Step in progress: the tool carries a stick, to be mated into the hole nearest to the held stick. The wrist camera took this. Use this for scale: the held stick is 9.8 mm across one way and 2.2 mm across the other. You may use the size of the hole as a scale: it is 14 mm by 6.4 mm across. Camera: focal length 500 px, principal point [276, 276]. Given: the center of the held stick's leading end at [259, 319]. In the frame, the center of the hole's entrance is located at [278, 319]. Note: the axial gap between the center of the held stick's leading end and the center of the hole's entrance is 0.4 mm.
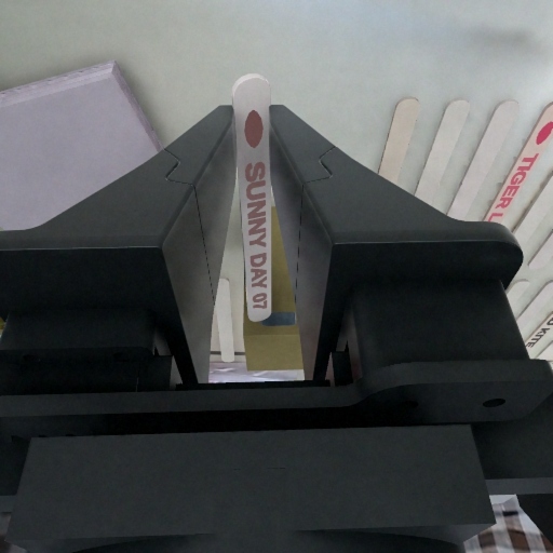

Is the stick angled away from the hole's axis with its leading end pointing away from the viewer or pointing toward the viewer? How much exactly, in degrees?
toward, 1 deg
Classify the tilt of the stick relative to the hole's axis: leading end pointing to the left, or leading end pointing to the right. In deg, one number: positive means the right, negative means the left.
-1
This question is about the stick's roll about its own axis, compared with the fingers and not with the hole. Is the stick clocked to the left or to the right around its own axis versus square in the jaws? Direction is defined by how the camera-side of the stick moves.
right
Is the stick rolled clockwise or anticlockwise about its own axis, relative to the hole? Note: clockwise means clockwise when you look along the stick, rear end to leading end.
anticlockwise
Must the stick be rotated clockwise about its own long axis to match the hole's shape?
yes
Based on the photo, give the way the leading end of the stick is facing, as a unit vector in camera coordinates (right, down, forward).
[-0.01, 0.59, 0.81]
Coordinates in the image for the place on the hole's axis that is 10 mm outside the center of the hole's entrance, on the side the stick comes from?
[278, 306]
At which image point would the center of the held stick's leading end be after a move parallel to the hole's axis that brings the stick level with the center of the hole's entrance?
[259, 319]
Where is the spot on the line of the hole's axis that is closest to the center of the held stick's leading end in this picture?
[278, 318]
